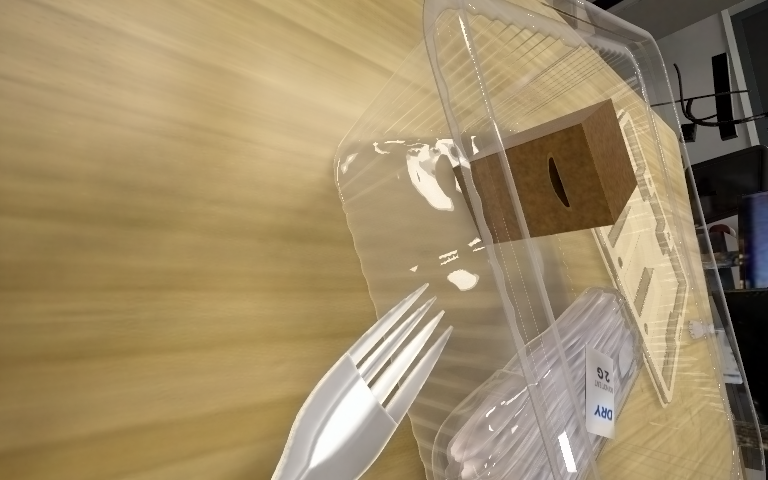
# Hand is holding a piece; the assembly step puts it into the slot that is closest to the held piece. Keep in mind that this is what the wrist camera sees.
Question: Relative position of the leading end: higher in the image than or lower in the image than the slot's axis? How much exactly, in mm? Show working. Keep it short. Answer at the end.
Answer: Leading end at (440, 304), slot at (556, 183)
Gap along the axis ≈ 112.6 mm
Pushed straight in, it lands at (557, 182)
Its miss has a component of 1.1 px toward the top of the picture
Scale that way ≈ 1.89 px/mm
Offset = 1.1 / 1.89 = 0.6 mm
Answer: Higher, 0.6 mm
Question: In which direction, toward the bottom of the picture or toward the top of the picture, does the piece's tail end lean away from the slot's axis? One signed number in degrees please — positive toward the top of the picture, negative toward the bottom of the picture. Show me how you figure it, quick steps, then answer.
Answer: Leading end at (440, 304)
50 mm back along its center line: (333, 436)
If it were straight, that would be at (327, 421)
The difference has a component of 13.6 px toward the bottom of the picture
At about 2.48 px/mm, that's 13.6 / 2.48 = 5.5 mm
Its tail end leans asin(5.5 / 50) = 6° that way, so its leading end points toward the top of the picture
Answer: -6
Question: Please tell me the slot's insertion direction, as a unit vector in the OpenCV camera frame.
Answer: [0.61, -0.43, 0.66]
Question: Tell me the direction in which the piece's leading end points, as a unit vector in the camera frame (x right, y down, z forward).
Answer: [0.59, -0.53, 0.61]
